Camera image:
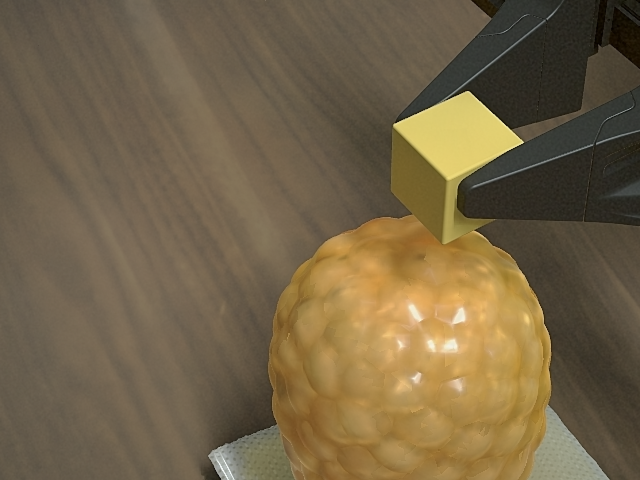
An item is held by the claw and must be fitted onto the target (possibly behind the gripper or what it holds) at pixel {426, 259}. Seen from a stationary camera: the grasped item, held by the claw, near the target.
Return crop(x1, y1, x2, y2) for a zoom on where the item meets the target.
crop(340, 110, 590, 360)
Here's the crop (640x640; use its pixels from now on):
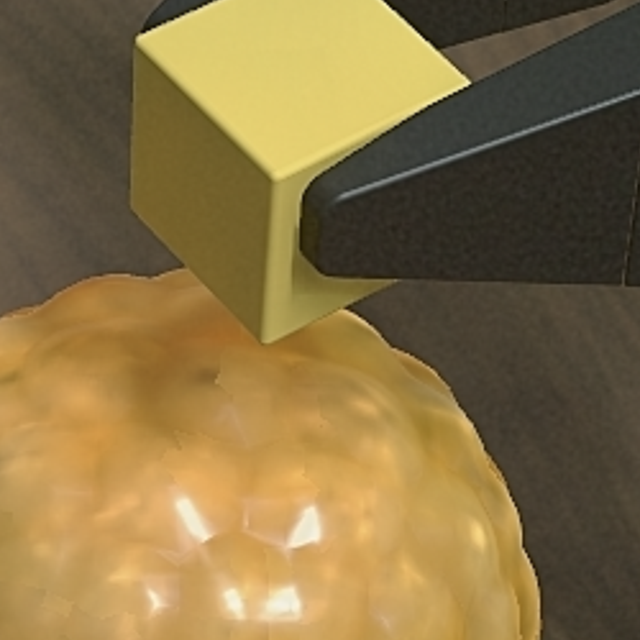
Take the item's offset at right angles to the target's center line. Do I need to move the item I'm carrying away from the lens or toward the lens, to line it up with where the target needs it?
I need to move it toward the lens.
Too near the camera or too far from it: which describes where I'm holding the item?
Too far from it.
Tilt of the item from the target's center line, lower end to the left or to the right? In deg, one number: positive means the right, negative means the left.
-1
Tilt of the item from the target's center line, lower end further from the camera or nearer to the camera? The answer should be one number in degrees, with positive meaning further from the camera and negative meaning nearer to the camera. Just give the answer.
-1
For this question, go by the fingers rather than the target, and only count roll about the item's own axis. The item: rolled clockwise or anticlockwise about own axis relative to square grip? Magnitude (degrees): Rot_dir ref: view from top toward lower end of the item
Anticlockwise, 1 deg
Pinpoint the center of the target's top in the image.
(221, 382)
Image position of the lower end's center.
(290, 231)
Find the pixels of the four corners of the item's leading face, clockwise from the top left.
(126, 208), (315, 119), (455, 255), (263, 350)
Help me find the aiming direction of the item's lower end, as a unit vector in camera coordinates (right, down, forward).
[0.01, 0.69, 0.73]
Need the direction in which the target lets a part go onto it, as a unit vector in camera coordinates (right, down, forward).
[0.03, 0.67, 0.74]
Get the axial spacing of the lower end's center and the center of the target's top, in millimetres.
22.2 mm
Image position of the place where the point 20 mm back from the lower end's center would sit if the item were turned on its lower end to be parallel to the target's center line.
(297, 95)
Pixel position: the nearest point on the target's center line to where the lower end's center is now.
(226, 243)
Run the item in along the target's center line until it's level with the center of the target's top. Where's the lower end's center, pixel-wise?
(282, 371)
